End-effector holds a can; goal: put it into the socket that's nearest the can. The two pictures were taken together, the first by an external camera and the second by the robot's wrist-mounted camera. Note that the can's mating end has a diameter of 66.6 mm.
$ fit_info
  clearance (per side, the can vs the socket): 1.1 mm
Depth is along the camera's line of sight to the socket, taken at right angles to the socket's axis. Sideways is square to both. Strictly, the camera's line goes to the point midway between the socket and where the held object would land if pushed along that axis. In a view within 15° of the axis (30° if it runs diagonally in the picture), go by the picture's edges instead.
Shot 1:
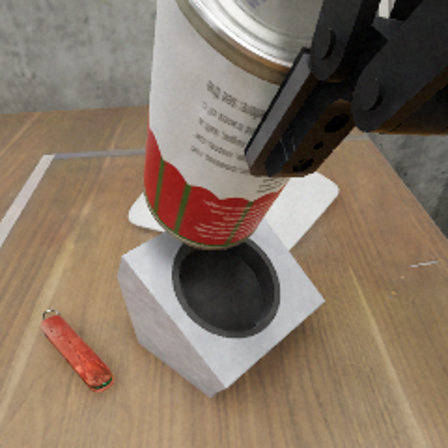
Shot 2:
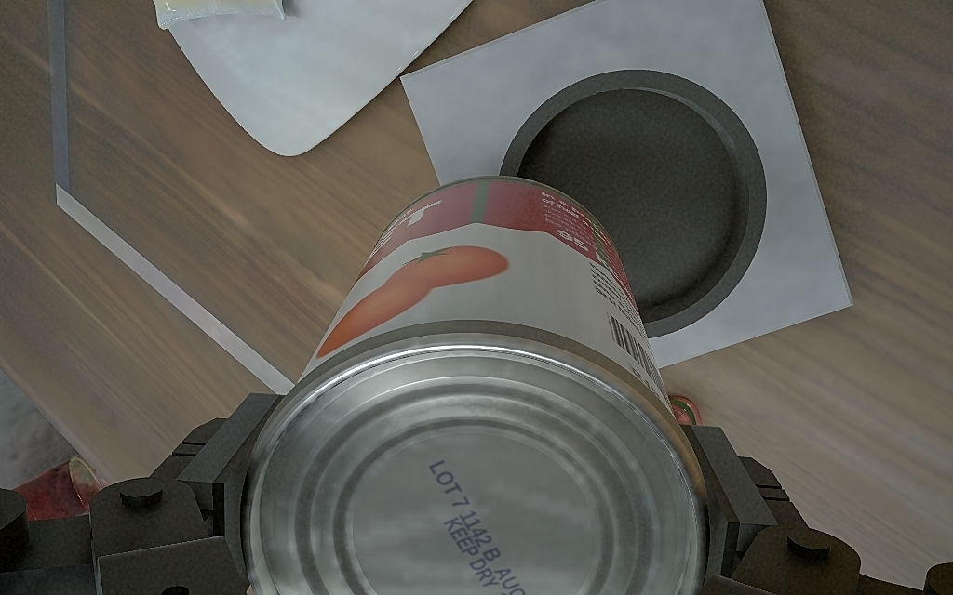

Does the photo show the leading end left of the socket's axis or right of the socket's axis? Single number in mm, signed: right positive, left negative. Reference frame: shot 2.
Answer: -36.8
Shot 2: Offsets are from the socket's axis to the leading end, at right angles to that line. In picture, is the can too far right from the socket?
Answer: No
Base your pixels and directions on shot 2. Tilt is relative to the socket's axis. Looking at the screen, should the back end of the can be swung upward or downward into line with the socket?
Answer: upward
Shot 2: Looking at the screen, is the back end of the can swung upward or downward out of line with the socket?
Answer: downward
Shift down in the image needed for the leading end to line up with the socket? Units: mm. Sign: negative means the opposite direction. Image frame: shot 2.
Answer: -20.2
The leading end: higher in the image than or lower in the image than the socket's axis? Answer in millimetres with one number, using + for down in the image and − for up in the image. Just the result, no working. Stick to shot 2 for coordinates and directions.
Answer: 20.2
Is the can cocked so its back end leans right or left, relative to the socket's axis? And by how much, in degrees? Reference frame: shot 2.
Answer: Right, 1°
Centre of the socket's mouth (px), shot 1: (229, 282)
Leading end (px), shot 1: (205, 192)
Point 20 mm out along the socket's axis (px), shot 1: (242, 268)
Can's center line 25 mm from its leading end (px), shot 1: (217, 160)
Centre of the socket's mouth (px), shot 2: (629, 208)
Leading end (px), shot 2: (494, 306)
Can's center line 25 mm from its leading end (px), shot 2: (491, 345)
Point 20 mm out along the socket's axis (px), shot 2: (636, 216)
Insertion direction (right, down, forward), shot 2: [0.07, -0.20, 0.98]
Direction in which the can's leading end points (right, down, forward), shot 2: [0.05, -0.34, 0.94]
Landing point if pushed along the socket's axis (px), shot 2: (502, 275)
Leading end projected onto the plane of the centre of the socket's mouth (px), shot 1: (183, 235)
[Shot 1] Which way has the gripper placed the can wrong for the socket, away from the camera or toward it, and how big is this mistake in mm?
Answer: Away from the camera, 7.0 mm.
